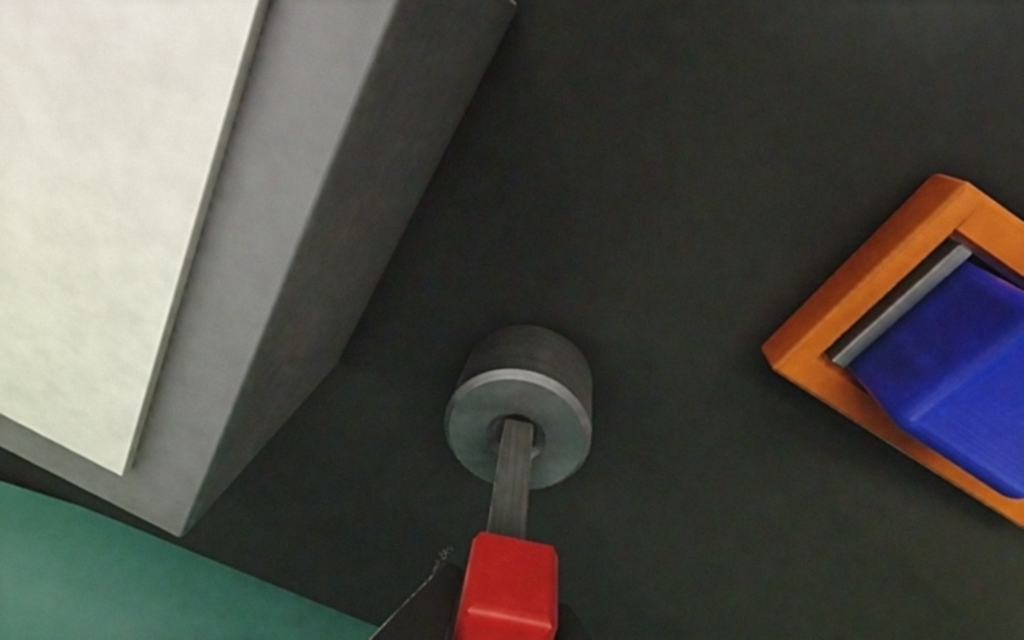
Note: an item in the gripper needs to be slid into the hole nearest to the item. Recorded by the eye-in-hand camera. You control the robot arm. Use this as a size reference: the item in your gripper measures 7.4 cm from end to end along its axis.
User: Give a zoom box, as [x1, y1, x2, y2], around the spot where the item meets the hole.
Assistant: [460, 390, 610, 540]
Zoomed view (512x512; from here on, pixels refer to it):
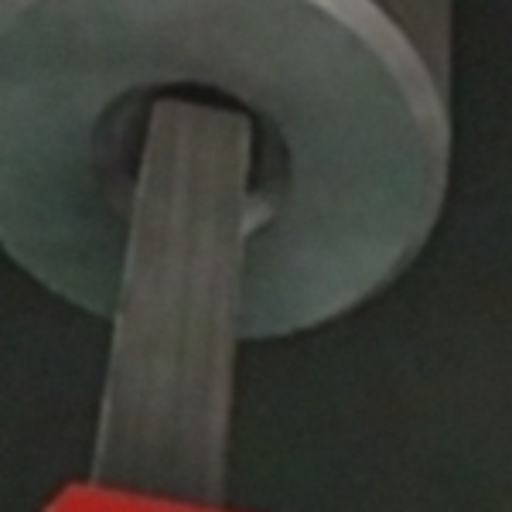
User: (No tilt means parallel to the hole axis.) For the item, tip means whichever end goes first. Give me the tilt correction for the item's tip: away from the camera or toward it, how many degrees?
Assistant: Toward the camera, 2.4°
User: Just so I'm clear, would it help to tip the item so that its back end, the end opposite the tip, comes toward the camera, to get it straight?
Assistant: No
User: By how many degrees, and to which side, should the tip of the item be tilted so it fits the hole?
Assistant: 3.4° to the right
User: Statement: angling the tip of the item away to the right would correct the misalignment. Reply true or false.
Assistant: true
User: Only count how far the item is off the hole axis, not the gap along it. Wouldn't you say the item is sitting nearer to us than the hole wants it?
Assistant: Yes
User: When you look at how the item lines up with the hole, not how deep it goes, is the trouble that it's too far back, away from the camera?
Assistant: No
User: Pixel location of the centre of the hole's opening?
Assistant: (189, 161)
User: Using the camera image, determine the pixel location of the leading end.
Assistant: (196, 140)
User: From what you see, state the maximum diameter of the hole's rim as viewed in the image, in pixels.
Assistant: 192 px
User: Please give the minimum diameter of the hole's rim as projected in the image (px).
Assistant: 151 px
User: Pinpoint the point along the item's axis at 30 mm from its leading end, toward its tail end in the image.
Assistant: (164, 405)
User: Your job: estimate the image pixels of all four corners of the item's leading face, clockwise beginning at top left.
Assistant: (157, 92), (252, 111), (233, 188), (140, 169)
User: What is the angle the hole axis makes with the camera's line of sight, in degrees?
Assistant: 39.2°
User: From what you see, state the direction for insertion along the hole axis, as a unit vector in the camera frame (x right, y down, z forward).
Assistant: [0.15, -0.43, 0.89]
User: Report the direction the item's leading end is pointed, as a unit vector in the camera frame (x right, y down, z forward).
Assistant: [0.08, -0.40, 0.91]
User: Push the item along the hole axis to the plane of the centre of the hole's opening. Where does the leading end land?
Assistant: (200, 122)
